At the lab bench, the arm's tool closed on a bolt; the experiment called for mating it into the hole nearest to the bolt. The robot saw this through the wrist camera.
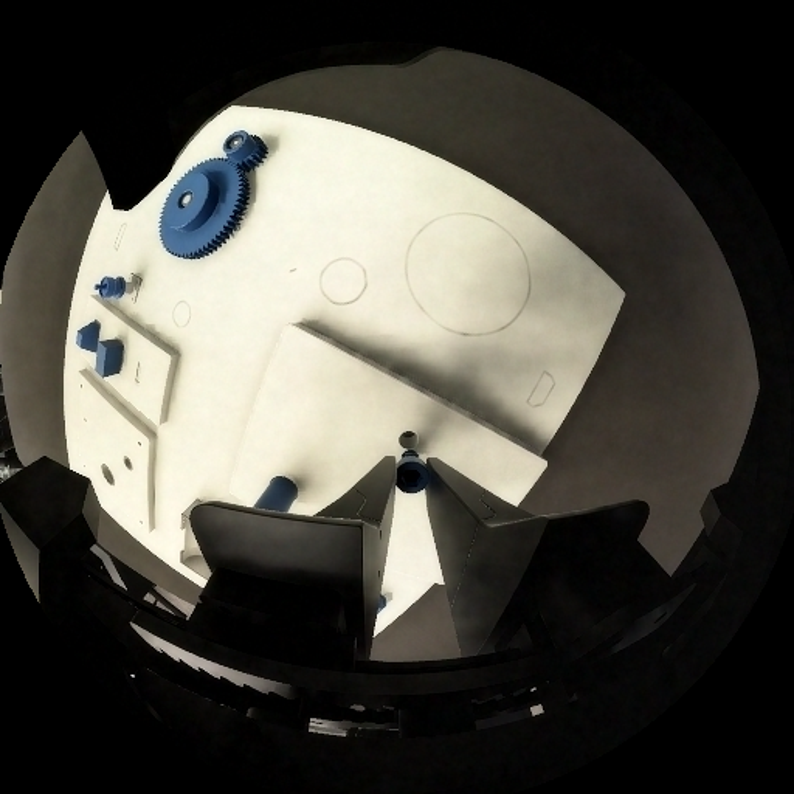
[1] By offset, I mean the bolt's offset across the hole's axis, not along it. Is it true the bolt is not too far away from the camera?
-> No
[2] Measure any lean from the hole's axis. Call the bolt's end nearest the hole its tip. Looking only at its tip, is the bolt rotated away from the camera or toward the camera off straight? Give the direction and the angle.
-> Away from the camera, 11°
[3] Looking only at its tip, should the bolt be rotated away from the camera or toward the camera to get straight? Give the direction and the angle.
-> Toward the camera, 11°
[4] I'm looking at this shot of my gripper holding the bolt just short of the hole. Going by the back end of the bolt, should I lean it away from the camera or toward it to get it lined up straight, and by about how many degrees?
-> Away from the camera, 11°
